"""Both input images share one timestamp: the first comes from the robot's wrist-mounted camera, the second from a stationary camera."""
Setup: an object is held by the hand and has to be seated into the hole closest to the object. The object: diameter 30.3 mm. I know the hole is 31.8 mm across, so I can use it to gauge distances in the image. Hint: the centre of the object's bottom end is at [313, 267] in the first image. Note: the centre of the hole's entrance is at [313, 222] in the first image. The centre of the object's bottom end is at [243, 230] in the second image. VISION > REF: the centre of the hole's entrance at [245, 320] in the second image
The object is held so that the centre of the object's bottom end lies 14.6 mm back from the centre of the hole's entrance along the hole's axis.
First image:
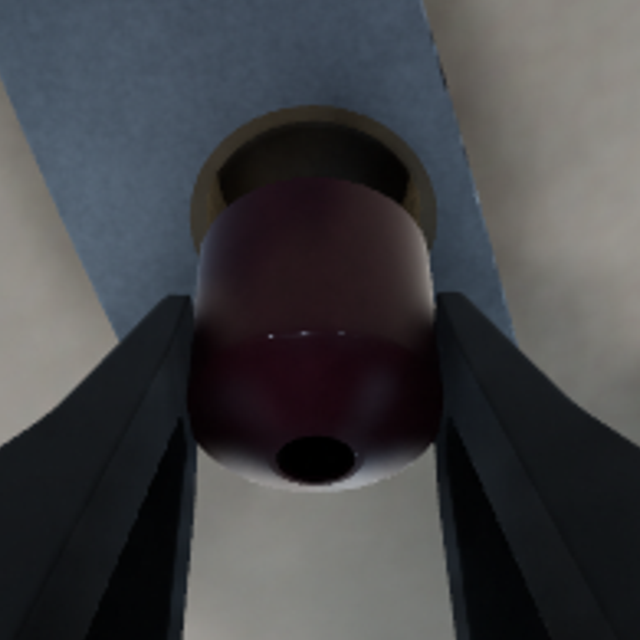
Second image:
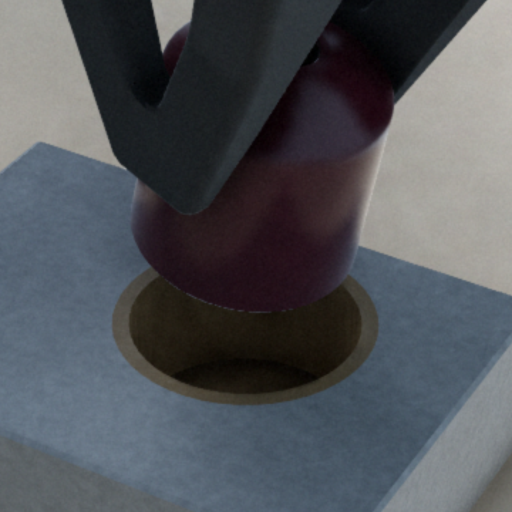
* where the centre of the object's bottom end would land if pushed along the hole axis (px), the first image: [313, 219]
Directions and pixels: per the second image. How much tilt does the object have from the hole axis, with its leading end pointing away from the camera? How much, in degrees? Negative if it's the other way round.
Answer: 9
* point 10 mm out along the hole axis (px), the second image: [246, 260]
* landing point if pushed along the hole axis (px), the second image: [243, 318]
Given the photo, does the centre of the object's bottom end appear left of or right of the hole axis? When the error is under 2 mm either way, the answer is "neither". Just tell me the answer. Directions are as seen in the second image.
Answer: neither
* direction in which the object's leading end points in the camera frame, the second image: [-0.18, 0.66, 0.73]
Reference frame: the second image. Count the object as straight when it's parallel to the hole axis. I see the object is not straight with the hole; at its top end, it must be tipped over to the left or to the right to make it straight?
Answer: It must be tipped to the left.
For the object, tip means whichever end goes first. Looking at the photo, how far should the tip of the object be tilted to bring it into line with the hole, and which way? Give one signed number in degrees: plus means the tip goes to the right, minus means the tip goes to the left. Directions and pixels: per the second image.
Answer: 9°
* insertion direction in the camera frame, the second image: [-0.02, 0.78, 0.63]
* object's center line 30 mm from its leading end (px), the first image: [315, 447]
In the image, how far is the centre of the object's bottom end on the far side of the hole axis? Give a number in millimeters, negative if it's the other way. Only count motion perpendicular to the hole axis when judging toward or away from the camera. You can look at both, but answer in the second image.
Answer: 0.5
